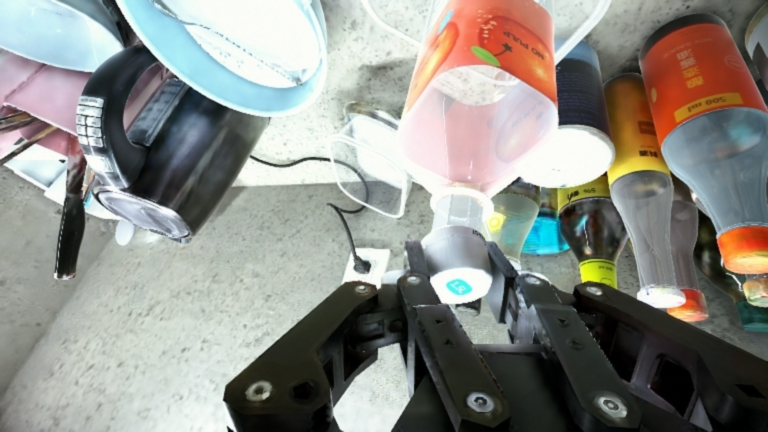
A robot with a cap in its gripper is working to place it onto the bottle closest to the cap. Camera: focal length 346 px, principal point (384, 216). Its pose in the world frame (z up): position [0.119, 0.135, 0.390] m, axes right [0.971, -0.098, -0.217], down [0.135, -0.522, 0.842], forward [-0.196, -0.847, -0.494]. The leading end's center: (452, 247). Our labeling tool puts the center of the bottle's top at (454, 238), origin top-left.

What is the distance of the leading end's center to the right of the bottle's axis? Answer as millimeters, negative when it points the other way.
-0.7

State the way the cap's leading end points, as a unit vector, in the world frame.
[-0.24, -0.21, -0.95]

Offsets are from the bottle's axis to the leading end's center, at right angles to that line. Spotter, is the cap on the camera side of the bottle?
Yes

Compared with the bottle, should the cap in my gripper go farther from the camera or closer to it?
It should go farther from the camera.

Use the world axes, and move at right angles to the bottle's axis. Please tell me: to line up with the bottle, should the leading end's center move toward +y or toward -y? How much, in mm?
7.7 mm -y

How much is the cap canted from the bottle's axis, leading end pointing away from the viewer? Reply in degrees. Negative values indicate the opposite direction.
12

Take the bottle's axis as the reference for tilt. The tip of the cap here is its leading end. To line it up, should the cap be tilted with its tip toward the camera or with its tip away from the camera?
Tilt it 12° with its tip toward the camera.

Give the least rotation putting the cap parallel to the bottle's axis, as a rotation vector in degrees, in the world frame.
[12, -14, 0]

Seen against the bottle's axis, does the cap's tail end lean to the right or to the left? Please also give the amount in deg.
14° right

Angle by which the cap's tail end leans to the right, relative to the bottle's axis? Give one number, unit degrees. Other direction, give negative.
14

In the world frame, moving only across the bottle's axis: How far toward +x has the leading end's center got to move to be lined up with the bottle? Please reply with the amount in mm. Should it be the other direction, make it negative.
0.7
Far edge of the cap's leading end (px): (451, 266)
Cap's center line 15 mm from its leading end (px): (456, 273)
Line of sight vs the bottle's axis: 62°
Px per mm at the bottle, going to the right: 2.0
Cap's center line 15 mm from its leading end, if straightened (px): (448, 276)
